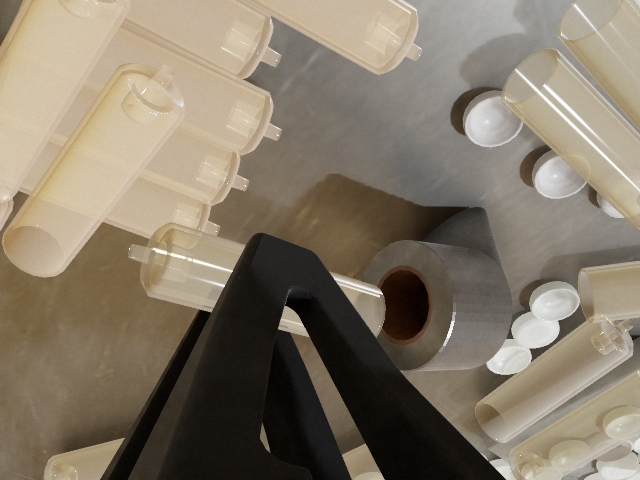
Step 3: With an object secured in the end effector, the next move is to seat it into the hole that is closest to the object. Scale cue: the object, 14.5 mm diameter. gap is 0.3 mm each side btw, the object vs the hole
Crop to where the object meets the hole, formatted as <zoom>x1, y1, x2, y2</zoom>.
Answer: <zoom>110, 100, 460, 450</zoom>
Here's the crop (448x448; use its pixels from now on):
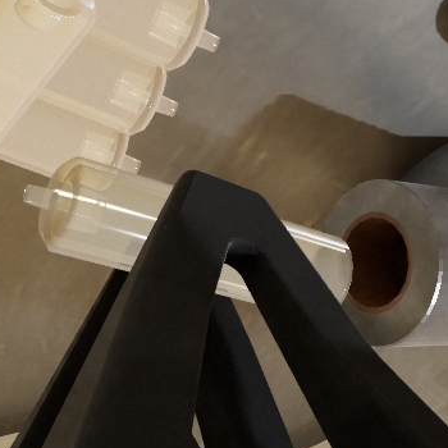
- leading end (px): (328, 278)
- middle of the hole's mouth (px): (373, 262)
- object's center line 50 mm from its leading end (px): (52, 200)
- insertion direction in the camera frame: [0.75, 0.09, 0.65]
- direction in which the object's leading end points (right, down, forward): [0.83, 0.28, 0.49]
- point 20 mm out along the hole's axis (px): (285, 258)
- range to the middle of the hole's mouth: 15.8 cm
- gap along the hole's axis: 3.3 mm
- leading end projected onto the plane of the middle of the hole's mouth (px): (341, 278)

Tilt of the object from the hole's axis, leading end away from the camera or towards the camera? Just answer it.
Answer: towards

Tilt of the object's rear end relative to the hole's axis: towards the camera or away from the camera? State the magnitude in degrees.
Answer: away, 10°

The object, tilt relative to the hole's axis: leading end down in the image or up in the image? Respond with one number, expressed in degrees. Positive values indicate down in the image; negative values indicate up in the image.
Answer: 11

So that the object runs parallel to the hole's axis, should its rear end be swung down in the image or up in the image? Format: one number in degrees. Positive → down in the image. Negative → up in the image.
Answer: 11

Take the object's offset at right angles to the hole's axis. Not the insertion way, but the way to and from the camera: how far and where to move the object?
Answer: 7.3 mm closer to the camera

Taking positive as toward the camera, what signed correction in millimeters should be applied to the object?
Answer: +7.3 mm
